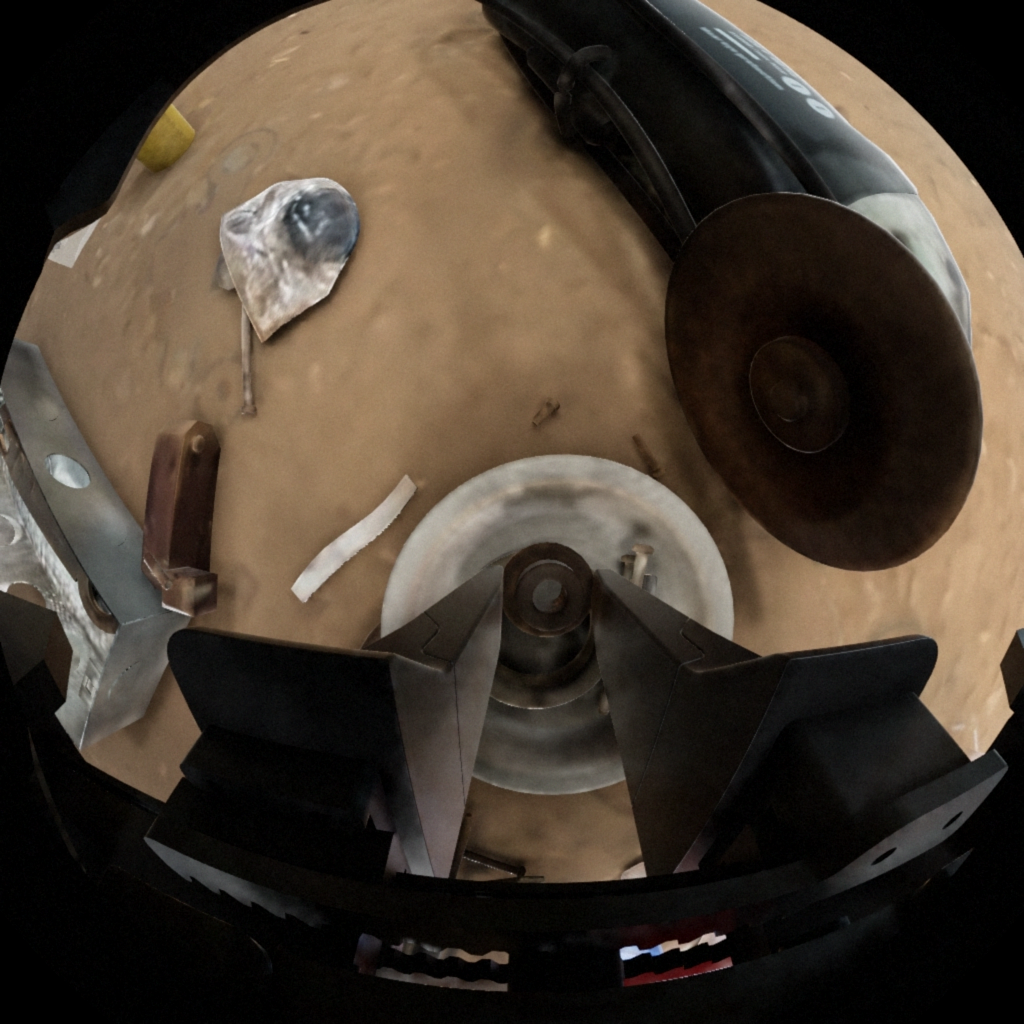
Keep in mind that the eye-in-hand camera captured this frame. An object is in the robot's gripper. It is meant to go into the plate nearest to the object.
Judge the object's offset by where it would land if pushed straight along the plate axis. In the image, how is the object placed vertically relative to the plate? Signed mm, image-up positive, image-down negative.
+16.4 mm
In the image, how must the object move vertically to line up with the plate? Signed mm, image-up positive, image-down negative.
-16.4 mm
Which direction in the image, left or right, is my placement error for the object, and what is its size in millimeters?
Left, 5.3 mm
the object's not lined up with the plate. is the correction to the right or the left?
to the right
